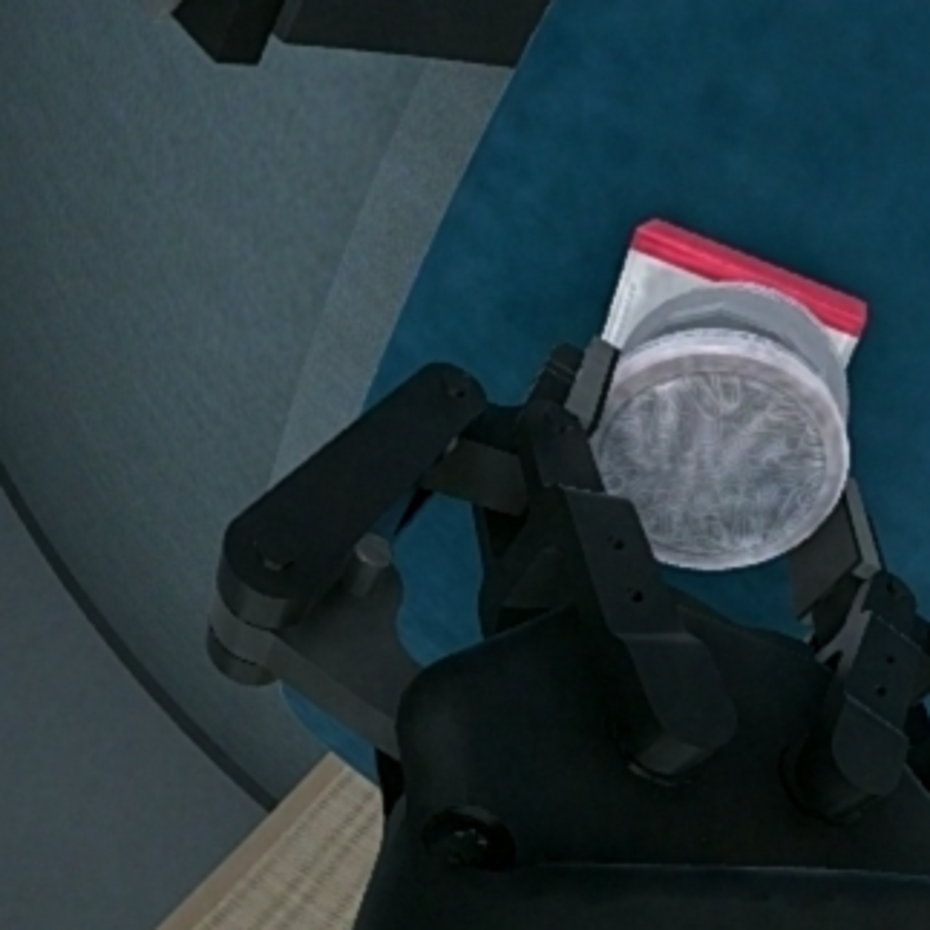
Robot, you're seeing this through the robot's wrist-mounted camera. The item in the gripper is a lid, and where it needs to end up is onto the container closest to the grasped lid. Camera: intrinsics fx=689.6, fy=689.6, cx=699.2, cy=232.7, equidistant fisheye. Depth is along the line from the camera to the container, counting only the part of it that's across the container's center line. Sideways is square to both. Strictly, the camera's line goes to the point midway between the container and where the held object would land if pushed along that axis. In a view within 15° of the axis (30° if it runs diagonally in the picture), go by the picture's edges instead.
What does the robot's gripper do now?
Swing the lid's back end 14° to the left, pivoting on its leading end. Move the lid 2 mm to the left and 3 mm toward the viewer. Then push it straight on.
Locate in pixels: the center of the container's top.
(719, 418)
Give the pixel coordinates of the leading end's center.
(711, 448)
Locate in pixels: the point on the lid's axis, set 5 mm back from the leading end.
(711, 460)
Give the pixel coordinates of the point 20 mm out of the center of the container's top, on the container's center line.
(699, 453)
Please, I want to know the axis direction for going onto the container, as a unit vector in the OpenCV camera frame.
[0.25, -0.15, 0.96]
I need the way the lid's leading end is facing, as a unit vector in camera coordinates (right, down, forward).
[0.02, -0.26, 0.97]
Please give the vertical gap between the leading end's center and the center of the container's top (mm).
9
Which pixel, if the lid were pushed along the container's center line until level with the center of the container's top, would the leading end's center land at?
(720, 432)
